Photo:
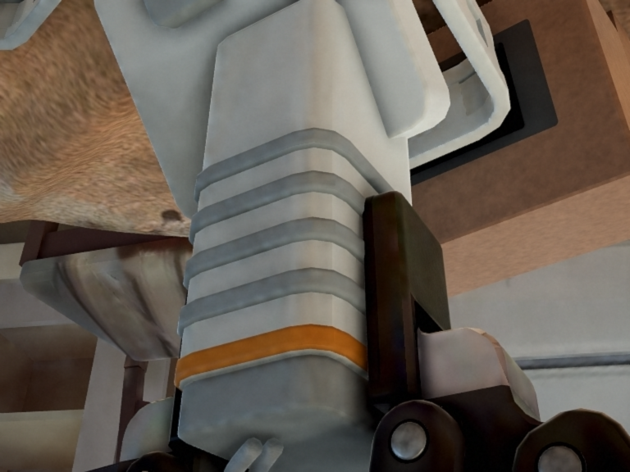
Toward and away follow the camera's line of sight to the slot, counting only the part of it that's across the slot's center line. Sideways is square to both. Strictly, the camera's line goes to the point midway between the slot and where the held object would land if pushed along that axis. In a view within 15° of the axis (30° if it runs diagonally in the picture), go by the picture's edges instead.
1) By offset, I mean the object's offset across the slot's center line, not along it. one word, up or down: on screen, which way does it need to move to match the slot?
up
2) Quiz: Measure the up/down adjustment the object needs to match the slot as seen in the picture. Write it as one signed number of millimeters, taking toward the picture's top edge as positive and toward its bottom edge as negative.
+0.9 mm
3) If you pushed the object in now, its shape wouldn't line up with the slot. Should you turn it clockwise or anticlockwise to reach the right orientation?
Turn it clockwise.
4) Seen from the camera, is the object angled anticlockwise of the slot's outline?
Yes
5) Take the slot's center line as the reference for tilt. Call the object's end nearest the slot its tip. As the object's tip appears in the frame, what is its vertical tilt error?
Tip tilted down
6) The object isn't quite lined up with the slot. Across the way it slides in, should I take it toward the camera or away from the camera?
away
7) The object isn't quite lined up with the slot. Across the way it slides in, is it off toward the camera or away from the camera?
toward
